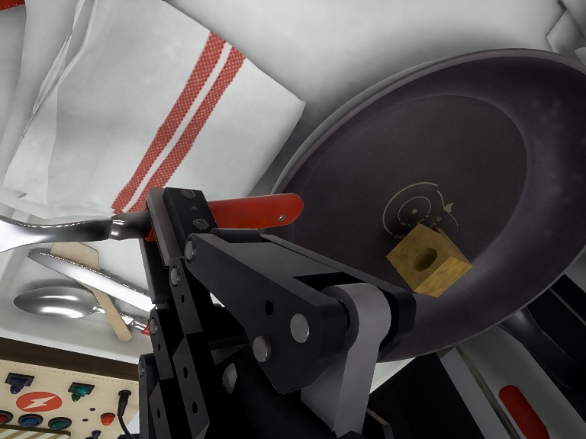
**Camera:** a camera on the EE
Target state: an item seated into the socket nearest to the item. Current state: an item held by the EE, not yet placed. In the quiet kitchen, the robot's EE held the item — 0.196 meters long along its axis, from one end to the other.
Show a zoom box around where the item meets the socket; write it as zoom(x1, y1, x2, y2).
zoom(170, 0, 530, 360)
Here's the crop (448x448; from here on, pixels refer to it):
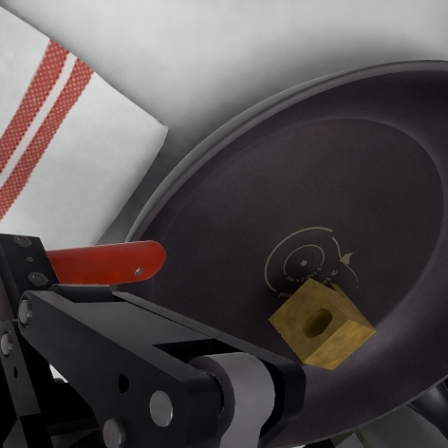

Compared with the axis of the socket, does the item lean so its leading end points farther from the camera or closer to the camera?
Farther

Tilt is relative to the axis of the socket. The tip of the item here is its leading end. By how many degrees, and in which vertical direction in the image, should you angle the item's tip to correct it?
18° down

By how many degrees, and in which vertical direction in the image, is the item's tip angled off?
18° up

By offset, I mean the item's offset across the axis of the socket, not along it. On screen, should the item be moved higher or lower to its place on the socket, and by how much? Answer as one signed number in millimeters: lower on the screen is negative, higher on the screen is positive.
-1.9 mm

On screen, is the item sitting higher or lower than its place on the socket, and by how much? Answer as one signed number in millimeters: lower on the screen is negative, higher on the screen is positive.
+1.9 mm

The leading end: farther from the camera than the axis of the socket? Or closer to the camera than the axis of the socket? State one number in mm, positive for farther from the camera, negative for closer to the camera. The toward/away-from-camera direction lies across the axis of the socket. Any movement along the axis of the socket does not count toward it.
1.1
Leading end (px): (160, 259)
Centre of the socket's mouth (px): (317, 323)
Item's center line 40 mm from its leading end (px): (90, 267)
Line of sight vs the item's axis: 43°
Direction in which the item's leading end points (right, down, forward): [0.69, -0.10, 0.72]
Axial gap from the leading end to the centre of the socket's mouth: 151.6 mm
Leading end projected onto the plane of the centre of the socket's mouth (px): (316, 320)
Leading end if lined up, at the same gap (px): (160, 264)
